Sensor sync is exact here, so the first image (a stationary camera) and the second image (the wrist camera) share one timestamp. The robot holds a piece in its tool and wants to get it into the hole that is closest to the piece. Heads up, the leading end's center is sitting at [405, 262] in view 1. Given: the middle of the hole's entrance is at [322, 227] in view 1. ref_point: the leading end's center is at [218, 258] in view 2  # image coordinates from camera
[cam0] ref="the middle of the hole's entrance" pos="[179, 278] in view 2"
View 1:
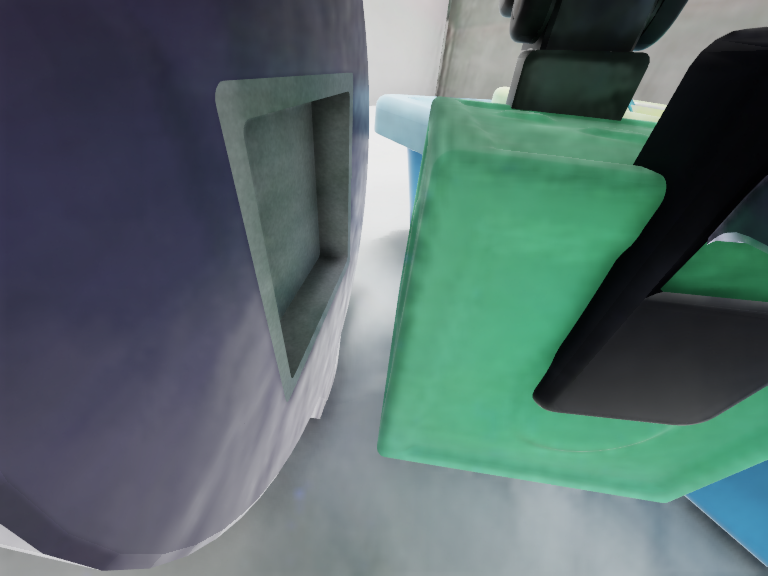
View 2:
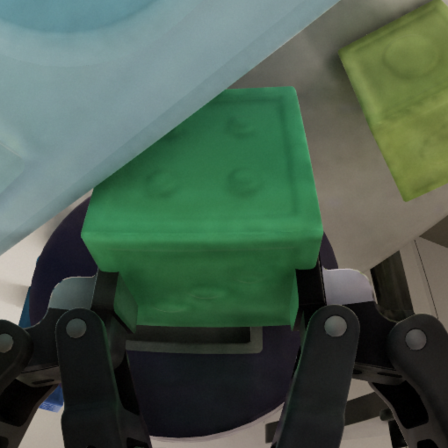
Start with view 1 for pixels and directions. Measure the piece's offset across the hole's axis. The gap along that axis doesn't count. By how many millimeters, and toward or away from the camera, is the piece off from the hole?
15.9 mm toward the camera.

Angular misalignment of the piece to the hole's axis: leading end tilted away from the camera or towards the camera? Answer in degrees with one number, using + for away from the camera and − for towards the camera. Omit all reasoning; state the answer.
-1

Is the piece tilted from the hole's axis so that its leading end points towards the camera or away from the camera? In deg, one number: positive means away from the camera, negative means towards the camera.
-1

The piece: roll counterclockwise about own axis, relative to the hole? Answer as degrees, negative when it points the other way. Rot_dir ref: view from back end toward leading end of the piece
0

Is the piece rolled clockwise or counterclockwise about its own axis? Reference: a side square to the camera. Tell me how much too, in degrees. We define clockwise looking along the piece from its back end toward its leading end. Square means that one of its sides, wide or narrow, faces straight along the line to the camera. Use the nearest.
counterclockwise, 33°
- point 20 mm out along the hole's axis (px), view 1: [397, 238]
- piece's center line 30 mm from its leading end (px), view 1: [552, 285]
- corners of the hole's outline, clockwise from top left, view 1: [240, 120], [349, 91], [347, 259], [291, 381]
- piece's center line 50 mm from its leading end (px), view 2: [207, 160]
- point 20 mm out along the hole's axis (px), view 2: [174, 253]
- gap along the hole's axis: 22.9 mm
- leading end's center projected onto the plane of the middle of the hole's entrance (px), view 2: [220, 286]
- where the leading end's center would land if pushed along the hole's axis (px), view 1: [297, 245]
